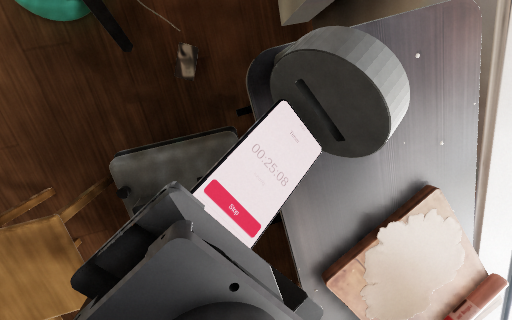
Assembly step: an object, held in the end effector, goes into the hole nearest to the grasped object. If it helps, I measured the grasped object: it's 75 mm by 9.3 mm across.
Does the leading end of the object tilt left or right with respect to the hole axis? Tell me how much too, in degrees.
1° left
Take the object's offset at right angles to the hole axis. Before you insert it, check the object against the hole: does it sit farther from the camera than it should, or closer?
Farther
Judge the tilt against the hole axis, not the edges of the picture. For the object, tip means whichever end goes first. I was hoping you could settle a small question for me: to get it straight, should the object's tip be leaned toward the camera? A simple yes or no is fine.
Yes
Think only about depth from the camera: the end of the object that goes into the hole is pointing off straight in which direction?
Away from the camera
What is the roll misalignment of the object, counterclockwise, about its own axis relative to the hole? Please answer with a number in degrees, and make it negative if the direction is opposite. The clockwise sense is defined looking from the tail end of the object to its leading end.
0
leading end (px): (302, 124)
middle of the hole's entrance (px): (320, 112)
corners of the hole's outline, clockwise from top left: (293, 82), (301, 77), (346, 140), (336, 141)
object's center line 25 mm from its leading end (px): (289, 139)
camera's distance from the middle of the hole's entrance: 23.5 cm
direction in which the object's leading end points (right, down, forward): [0.61, -0.69, 0.38]
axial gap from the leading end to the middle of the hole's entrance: 10.2 mm
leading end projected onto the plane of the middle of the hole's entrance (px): (308, 118)
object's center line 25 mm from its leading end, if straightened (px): (288, 140)
